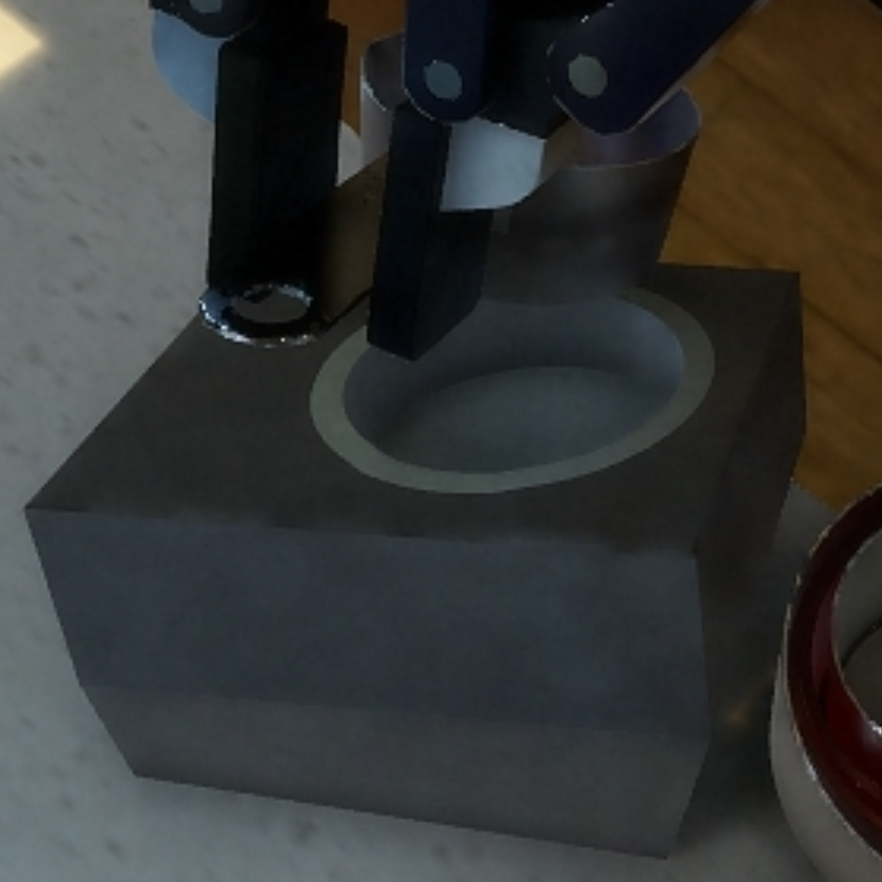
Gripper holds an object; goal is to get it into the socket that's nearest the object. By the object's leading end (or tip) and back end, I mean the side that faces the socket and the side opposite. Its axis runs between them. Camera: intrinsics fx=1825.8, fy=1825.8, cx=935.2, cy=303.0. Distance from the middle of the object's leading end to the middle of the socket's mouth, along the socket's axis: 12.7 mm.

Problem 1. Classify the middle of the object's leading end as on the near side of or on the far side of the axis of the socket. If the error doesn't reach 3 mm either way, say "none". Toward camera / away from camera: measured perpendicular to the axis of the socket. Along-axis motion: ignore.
Far side

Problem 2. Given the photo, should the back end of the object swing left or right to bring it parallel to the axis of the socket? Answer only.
Left

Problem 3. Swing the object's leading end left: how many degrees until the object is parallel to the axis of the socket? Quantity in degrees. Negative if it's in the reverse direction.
-14

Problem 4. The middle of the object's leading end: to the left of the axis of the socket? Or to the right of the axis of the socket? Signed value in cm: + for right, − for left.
0.30

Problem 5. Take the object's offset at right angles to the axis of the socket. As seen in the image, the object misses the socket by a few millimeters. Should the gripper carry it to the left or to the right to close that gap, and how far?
To the left, 3.0 mm

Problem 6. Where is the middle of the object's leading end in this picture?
x=514, y=232

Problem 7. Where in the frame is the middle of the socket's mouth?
x=515, y=374

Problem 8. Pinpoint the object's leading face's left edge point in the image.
x=361, y=219

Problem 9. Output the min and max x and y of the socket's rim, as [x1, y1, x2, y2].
[343, 289, 684, 472]

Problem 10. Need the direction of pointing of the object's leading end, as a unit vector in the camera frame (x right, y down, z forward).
[-0.24, 0.85, 0.47]

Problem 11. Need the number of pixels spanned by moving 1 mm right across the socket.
6.2

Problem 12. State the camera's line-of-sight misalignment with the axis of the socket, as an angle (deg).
58

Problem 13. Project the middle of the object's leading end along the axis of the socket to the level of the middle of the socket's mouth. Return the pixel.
x=522, y=294
